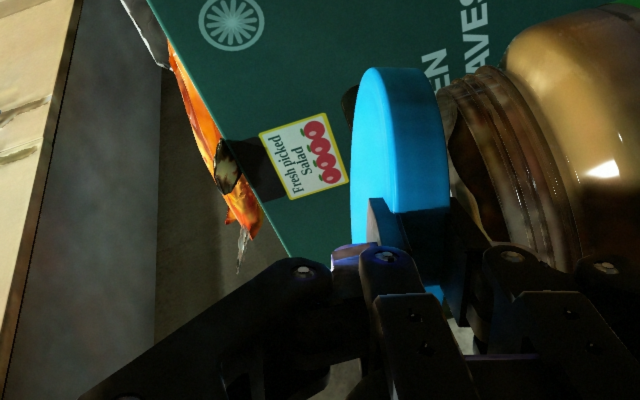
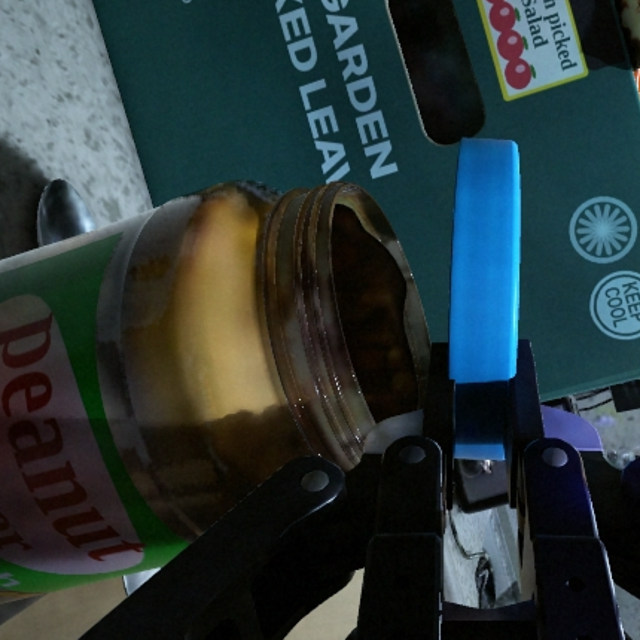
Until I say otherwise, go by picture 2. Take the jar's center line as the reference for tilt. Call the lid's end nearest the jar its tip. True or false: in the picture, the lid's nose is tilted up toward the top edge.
True
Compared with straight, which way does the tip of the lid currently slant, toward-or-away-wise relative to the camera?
Toward the camera
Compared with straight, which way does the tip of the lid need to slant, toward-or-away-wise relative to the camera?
Away from the camera
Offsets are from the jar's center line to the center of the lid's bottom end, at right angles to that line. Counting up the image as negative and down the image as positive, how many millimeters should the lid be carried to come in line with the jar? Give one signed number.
+1.9 mm
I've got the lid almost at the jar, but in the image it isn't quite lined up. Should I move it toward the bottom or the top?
bottom
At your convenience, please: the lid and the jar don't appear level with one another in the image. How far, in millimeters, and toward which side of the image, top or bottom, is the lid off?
Toward the top, 1.9 mm
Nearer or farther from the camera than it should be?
farther
